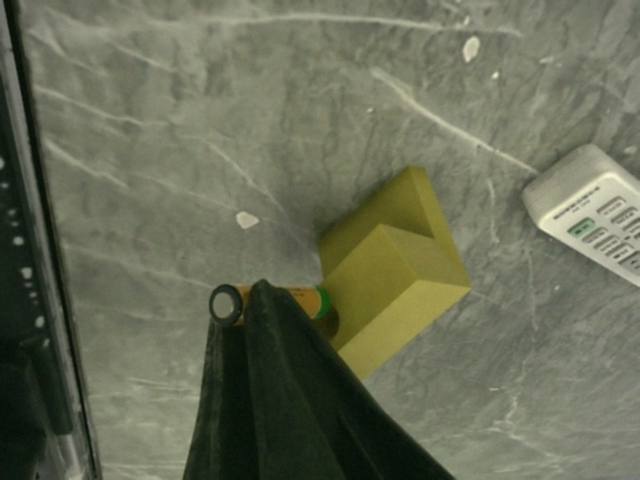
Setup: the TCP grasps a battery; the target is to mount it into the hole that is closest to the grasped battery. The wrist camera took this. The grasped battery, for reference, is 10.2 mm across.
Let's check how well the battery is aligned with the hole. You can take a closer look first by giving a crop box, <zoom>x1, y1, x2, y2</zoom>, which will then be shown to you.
<zoom>260, 230, 390, 360</zoom>
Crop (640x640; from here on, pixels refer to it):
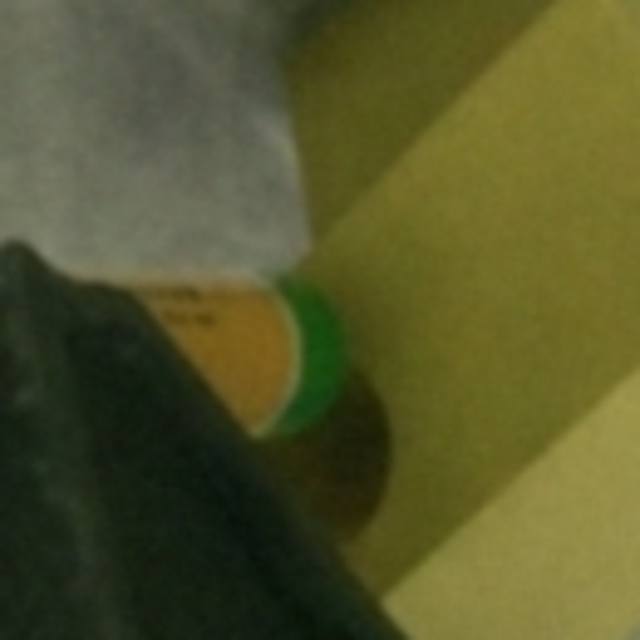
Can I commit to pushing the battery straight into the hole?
Not yet. Tilt the battery's back end 3.7 deg up in the image and 8.5 deg away from the camera, pivoting on its leading end. Shift the battery 6.3 mm down in the image. Then slide it straight in.
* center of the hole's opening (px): [308, 452]
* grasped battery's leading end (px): [288, 351]
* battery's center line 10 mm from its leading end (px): [201, 355]
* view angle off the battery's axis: 31.3 deg
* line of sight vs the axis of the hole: 39.2 deg
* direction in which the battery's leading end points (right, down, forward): [0.52, 0.08, 0.85]
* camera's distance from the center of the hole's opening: 16.7 cm
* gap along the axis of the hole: 2.4 mm
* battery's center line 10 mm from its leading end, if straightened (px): [182, 343]
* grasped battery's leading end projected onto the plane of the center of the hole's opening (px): [312, 353]
